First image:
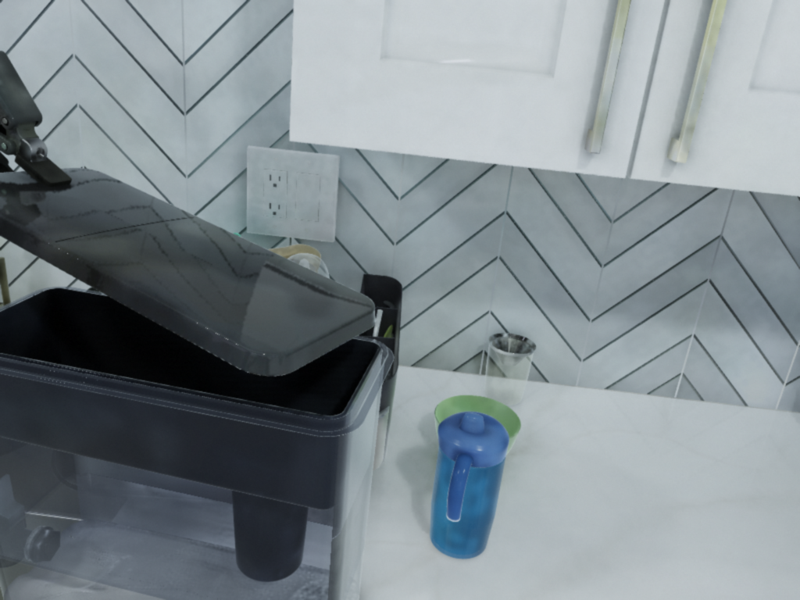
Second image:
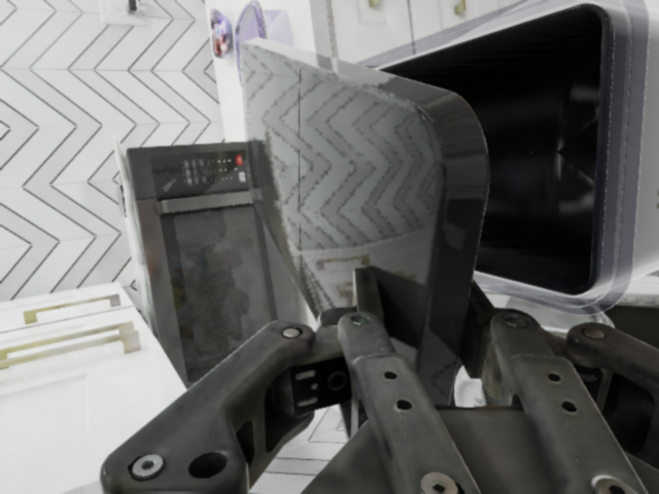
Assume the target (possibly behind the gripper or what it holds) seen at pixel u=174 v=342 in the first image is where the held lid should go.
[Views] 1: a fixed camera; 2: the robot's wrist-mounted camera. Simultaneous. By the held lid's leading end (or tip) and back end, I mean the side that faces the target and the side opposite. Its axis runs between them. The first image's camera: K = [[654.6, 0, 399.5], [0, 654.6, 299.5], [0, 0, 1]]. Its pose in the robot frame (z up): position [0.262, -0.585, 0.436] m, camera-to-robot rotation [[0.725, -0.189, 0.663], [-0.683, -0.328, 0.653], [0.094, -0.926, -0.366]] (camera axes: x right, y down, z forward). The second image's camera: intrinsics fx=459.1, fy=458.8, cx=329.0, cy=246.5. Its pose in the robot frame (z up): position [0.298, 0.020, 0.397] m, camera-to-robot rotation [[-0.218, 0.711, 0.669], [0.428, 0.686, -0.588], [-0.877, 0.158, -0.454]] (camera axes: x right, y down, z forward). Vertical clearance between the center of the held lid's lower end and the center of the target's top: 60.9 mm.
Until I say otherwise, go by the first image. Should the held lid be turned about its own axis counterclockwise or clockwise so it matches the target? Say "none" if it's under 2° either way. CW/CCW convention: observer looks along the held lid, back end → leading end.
Counterclockwise

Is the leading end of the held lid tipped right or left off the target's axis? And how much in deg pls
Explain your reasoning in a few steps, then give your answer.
Leading end at [157, 257]
10 mm back along its center line: [159, 244]
If it were straight, that would be at [157, 243]
The difference has a component of 2.3 px right
At about 1.55 px/mm, that's 2.3 / 1.55 = 1.5 mm
Its back end leans asin(1.5 / 10) = 9° that way, so its leading end points left
Answer: 9° left

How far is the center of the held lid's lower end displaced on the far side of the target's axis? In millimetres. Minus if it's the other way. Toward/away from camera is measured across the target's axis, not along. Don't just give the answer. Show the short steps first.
The first image: leading end at [157, 257], target at [174, 342]
The second image: leading end at [311, 178], target at [385, 162]
Let g be the gap along the axis, d the offset away from the first image's camera, and s the offset to the right in the first image
s ≈ -9.0 mm
In the first image it looks 59.5 mm out along the axis: 0.9 g + 0.43 d = 59.5
In the second image it looks 5.1 mm across the axis (down is positive): 0.88 d + 0.47 s = 5.1
Solving: g = 61.0 mm, d = 10.6 mm
Answer: +10.6

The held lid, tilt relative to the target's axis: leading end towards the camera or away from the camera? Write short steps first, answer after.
If it were straight, the held lid would be seen about 71° from end-on
It's seen about 67° from end-on
Its back end leans 71 - 67 = 4° towards the camera, so its leading end points away from the camera
Answer: Away

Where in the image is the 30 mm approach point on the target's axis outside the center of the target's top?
[173, 304]

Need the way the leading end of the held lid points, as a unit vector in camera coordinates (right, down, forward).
[-0.26, 0.89, 0.38]

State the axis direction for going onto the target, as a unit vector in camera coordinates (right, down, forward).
[-0.09, 0.93, 0.37]

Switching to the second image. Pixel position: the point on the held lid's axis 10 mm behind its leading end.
[293, 179]

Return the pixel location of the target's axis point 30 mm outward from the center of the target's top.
[345, 165]

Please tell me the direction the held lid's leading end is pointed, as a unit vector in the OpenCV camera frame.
[0.94, -0.14, 0.30]

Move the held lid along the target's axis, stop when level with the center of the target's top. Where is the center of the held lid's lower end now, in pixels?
[397, 169]

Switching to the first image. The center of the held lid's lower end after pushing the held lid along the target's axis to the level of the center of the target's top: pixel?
[161, 337]
